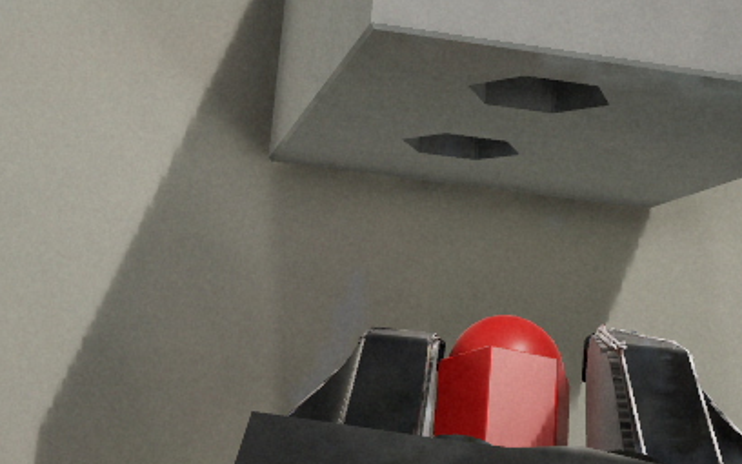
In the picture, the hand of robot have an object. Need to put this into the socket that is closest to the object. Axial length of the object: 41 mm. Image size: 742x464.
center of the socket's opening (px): (539, 95)
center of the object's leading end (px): (507, 320)
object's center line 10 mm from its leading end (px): (503, 399)
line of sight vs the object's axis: 65.3 degrees
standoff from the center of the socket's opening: 3.02 cm
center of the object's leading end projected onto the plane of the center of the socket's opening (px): (525, 75)
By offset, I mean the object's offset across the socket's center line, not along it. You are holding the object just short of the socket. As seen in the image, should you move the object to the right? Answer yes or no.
Yes
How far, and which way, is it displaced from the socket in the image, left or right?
1.9 mm left
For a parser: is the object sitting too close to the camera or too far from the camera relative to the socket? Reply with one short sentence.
It is too close to the camera.
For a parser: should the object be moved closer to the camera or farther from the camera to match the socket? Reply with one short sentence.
It should be moved farther from the camera.
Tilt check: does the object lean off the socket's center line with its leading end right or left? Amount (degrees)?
left, 0.9 degrees
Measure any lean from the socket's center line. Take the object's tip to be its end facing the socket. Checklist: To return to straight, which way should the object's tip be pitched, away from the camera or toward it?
The tip should be pitched 20.1° toward the camera.
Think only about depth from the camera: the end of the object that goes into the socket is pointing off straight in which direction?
Away from the camera
